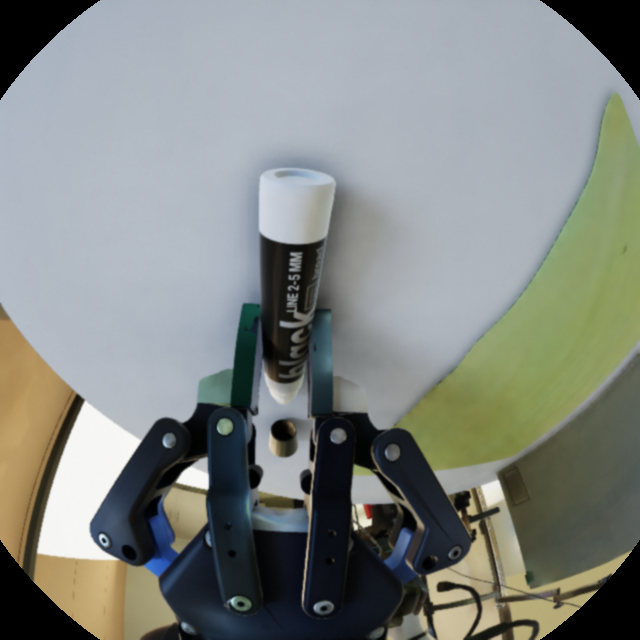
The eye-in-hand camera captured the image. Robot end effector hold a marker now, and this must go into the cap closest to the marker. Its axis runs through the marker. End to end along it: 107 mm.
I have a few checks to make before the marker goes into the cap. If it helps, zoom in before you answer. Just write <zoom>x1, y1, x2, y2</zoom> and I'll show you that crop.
<zoom>230, 360, 360, 490</zoom>
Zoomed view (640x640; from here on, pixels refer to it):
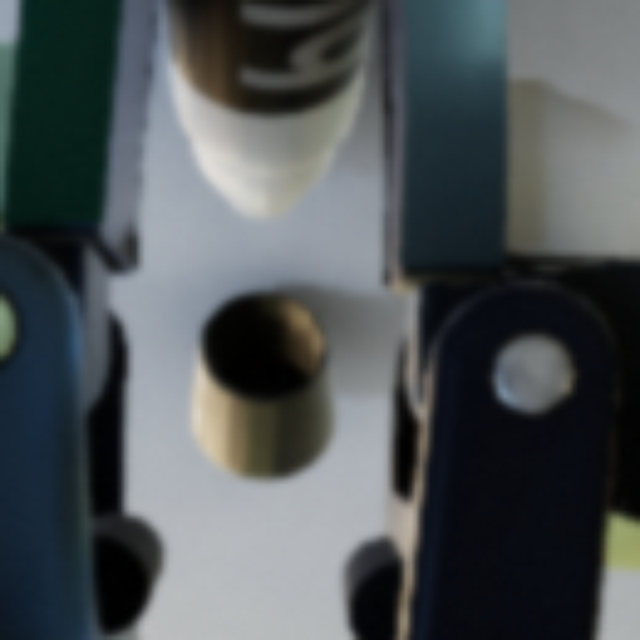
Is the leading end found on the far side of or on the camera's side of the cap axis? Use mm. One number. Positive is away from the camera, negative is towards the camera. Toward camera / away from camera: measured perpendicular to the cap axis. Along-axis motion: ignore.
+2.2
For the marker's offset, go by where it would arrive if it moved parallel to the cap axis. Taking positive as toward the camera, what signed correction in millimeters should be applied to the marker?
+2.2 mm
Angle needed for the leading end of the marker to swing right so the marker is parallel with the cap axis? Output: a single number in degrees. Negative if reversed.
+1
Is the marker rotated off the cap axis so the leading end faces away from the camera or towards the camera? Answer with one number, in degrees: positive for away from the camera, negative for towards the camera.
+5
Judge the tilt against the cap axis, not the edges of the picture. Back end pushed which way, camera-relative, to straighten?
Away from the camera.
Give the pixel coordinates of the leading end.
(262, 185)
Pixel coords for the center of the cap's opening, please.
(264, 344)
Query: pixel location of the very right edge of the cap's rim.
(323, 345)
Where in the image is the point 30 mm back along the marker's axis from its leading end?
(268, 20)
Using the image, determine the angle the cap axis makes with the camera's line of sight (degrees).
27°
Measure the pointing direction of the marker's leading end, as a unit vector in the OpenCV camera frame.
[-0.13, 0.71, 0.69]
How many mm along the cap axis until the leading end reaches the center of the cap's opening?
32.7 mm
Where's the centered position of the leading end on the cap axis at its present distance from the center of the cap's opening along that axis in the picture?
(265, 203)
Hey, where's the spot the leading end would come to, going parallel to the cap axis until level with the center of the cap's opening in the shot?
(261, 329)
